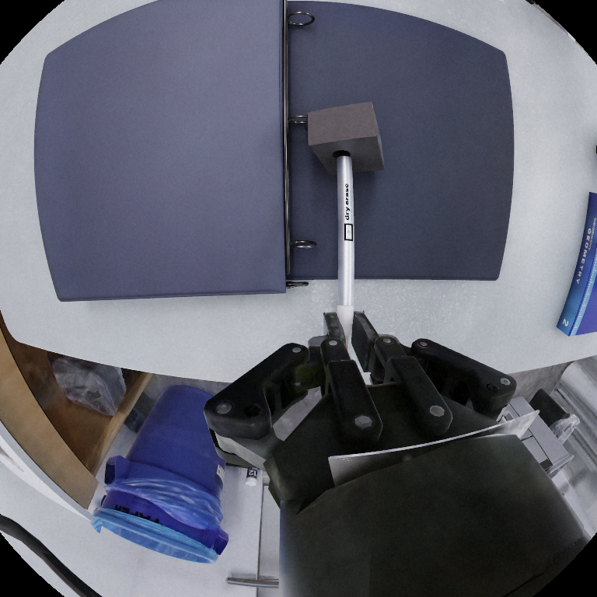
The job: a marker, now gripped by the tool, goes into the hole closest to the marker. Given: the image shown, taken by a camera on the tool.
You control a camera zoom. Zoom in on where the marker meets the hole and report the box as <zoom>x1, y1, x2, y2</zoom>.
<zoom>300, 110, 400, 210</zoom>
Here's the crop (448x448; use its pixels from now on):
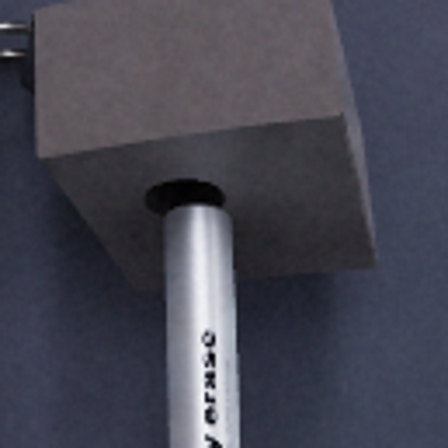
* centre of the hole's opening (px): [184, 199]
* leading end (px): [197, 216]
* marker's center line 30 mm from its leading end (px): [203, 396]
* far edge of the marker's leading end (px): [197, 231]
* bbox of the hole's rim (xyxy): [143, 179, 225, 218]
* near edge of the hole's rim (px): [182, 179]
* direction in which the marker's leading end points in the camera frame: [0.01, -1.00, -0.06]
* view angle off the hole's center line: 60°
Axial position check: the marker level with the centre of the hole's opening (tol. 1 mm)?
yes
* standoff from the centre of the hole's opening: 1 mm
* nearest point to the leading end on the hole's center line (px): [184, 203]
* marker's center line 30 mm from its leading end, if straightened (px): [206, 394]
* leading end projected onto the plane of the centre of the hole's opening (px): [196, 212]
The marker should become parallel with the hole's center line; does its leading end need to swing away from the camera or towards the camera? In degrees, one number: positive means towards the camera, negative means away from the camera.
-2
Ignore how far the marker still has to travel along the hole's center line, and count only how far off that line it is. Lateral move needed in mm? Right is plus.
-2 mm
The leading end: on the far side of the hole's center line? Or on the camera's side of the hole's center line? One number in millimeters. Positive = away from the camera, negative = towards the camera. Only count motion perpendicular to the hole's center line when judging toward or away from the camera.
4
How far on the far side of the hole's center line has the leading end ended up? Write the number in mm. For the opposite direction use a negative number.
4
